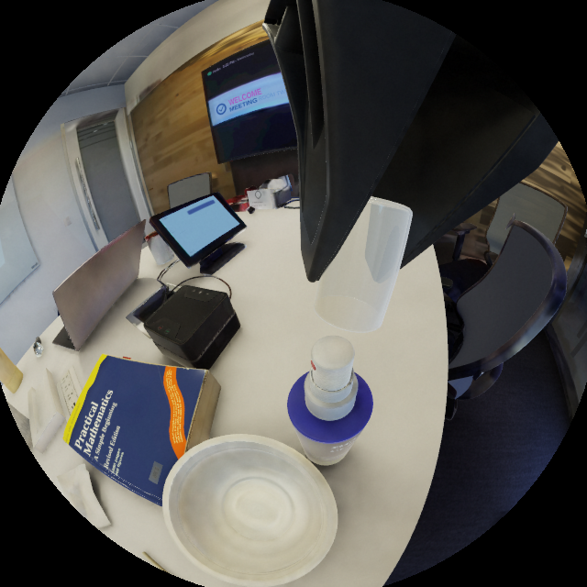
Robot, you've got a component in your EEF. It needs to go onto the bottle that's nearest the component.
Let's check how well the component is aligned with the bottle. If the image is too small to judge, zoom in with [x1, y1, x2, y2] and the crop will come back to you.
[220, 160, 470, 410]
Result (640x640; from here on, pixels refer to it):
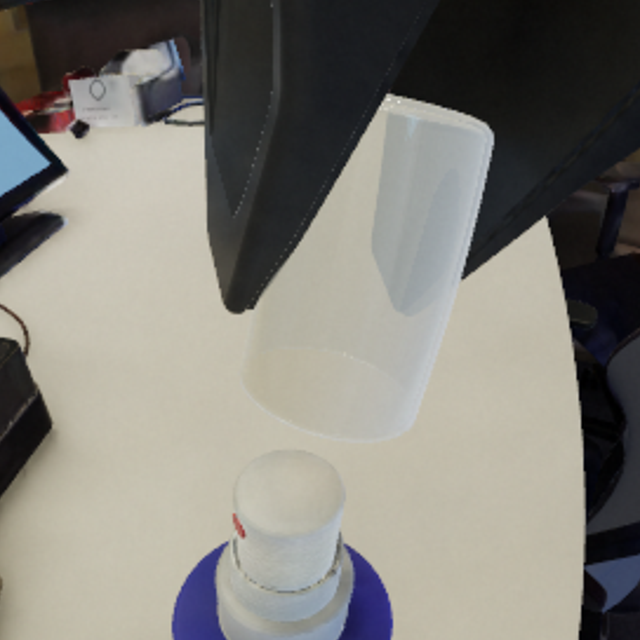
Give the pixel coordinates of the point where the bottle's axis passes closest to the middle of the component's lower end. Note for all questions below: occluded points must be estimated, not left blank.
[292, 379]
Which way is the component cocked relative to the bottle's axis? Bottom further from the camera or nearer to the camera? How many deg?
14 deg nearer
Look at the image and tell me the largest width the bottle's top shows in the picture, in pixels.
114
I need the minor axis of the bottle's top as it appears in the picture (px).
90
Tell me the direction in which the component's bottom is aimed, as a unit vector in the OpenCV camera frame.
[-0.12, 0.89, 0.43]
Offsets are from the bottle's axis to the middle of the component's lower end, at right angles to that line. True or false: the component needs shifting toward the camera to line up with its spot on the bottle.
False
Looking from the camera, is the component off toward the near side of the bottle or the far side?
Near side
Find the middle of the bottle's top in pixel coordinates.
[289, 489]
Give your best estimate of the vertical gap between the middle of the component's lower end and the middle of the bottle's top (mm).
22.6
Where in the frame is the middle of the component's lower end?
[329, 388]
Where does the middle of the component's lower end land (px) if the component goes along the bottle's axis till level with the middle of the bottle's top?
[318, 498]
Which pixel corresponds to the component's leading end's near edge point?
[334, 440]
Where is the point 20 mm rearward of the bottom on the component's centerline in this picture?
[369, 228]
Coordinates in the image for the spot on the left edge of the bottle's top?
[232, 485]
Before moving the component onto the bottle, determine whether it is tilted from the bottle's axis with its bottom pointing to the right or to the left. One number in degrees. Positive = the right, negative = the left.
-11
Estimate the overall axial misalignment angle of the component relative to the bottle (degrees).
17
